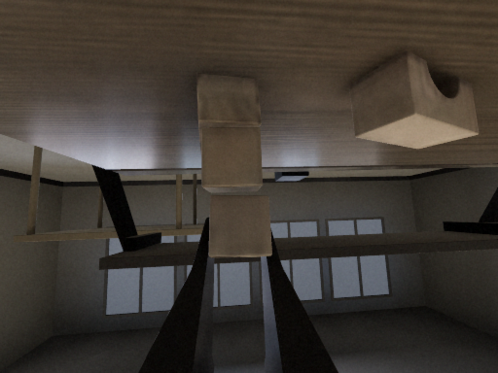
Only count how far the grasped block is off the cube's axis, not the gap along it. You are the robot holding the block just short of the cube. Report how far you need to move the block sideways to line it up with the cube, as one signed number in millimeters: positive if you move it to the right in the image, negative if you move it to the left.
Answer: -2.2 mm
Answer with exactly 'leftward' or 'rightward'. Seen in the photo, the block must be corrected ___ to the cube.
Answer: leftward
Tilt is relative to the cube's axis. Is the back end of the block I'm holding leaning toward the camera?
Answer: Yes.
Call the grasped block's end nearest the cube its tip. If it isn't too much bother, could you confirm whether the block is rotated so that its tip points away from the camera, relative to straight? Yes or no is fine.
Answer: Yes
